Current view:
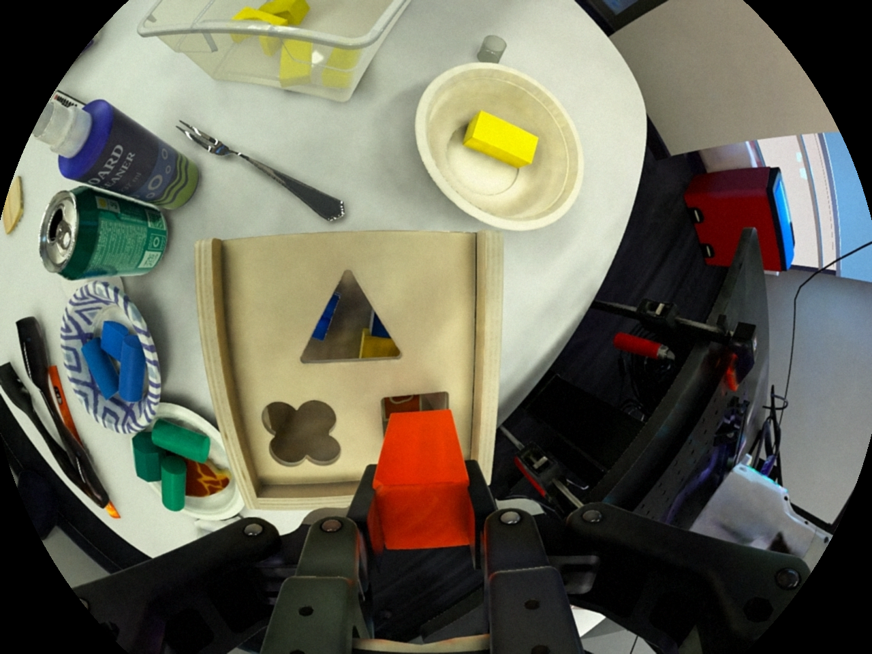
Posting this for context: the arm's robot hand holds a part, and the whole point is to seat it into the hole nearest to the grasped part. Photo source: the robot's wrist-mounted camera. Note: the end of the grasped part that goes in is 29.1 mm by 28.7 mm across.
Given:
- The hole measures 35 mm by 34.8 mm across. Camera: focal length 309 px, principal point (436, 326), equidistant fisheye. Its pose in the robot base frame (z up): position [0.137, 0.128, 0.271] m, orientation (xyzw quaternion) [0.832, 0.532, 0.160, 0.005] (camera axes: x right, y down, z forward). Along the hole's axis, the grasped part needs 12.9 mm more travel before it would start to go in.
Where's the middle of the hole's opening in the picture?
(416, 425)
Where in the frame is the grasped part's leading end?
(423, 437)
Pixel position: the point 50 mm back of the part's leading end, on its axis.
(425, 501)
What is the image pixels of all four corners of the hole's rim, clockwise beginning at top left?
(380, 397), (448, 391), (447, 448), (385, 456)
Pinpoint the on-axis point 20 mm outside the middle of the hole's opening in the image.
(425, 445)
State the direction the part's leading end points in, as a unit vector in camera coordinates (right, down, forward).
[-0.05, -0.10, 0.99]
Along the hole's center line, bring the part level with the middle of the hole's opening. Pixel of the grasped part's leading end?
(417, 425)
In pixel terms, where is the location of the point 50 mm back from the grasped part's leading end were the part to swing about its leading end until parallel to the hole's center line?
(456, 506)
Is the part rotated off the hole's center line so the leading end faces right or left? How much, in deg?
Right, 10°
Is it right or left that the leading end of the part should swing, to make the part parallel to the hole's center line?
Left
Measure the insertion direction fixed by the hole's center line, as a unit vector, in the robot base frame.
[0.00, 0.00, -1.00]
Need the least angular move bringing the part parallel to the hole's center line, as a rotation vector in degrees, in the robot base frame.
[-10, 9, 0]
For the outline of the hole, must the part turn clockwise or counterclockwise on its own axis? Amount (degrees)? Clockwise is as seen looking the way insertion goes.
Clockwise, 3°
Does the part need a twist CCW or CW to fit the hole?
It needs a 3° twist CW.
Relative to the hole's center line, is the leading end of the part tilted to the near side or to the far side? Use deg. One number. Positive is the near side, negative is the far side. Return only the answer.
-9
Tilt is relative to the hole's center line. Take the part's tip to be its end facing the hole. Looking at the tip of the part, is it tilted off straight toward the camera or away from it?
Away
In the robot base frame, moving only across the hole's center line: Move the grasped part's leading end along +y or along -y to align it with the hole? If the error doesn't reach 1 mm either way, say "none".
none
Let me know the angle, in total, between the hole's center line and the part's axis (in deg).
13°
